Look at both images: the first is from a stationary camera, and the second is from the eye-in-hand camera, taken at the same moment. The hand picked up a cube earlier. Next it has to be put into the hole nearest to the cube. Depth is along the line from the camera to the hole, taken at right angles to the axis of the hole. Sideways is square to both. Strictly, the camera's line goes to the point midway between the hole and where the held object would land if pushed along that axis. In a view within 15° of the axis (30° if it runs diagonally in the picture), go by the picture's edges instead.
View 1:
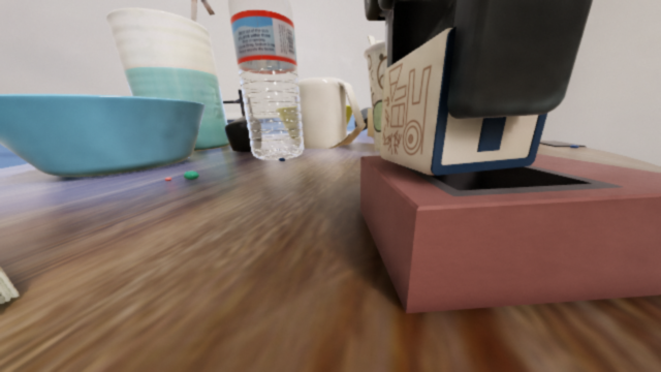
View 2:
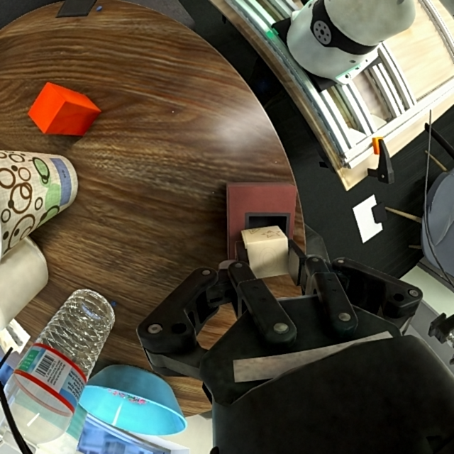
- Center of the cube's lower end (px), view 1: (441, 161)
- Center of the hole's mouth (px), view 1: (476, 170)
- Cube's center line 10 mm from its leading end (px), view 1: (445, 129)
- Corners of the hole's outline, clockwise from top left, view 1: (402, 162), (486, 157), (596, 183), (458, 190)
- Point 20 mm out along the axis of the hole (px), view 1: (490, 97)
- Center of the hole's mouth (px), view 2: (267, 234)
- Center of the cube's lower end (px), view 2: (261, 244)
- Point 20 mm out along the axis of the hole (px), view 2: (273, 243)
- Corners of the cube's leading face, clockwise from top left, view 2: (240, 230), (278, 224), (280, 256), (245, 262)
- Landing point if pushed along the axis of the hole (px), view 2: (261, 243)
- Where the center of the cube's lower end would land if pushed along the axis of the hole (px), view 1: (440, 167)

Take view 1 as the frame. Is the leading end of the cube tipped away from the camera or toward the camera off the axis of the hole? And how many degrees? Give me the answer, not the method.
Toward, 1.3 deg

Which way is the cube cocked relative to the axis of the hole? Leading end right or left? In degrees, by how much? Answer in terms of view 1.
Right, 1.4 deg

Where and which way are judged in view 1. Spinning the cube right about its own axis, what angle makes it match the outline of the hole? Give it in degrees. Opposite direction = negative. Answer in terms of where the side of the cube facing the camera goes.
-8.3

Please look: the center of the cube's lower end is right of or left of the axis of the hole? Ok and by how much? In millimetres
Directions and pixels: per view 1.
Left, 9.2 mm

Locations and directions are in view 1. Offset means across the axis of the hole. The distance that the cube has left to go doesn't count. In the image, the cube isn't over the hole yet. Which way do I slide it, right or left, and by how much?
Right, 9.2 mm

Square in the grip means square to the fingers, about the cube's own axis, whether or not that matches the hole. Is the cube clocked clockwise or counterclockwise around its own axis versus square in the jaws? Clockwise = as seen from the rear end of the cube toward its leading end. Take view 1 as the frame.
Counterclockwise

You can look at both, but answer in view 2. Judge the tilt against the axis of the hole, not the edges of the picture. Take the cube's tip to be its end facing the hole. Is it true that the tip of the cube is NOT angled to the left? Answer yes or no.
yes

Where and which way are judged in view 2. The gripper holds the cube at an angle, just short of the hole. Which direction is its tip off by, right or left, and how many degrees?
Right, 1.8 degrees

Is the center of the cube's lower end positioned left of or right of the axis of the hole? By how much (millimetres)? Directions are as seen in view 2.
Left, 8.2 mm

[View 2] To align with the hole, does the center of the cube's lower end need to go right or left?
Right
